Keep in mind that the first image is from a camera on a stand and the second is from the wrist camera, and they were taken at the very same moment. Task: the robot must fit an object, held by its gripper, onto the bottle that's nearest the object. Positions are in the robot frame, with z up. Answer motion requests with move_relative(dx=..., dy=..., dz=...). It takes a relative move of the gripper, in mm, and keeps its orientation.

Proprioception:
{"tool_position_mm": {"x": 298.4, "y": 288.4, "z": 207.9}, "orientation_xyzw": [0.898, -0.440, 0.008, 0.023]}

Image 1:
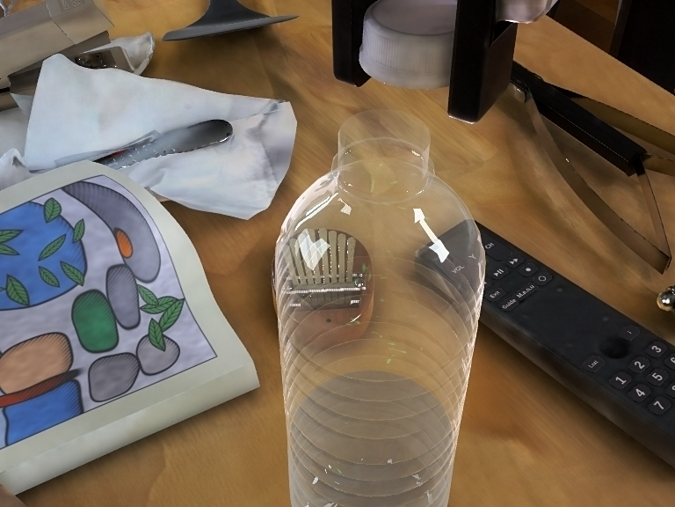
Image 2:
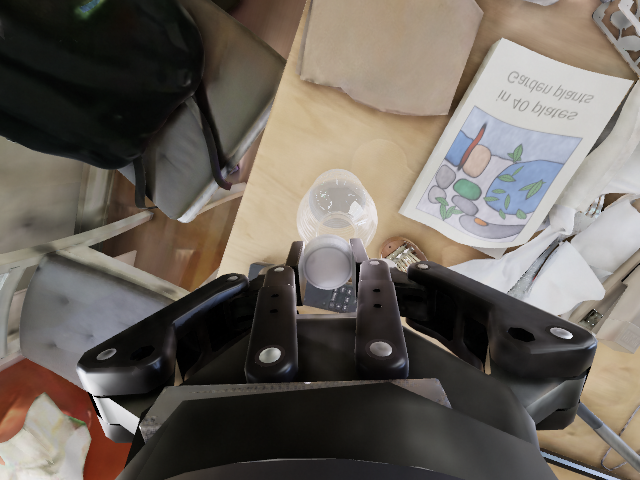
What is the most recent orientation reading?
[0.898, -0.440, 0.008, 0.023]
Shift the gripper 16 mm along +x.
move_relative(dx=16.0, dy=0.0, dz=0.0)
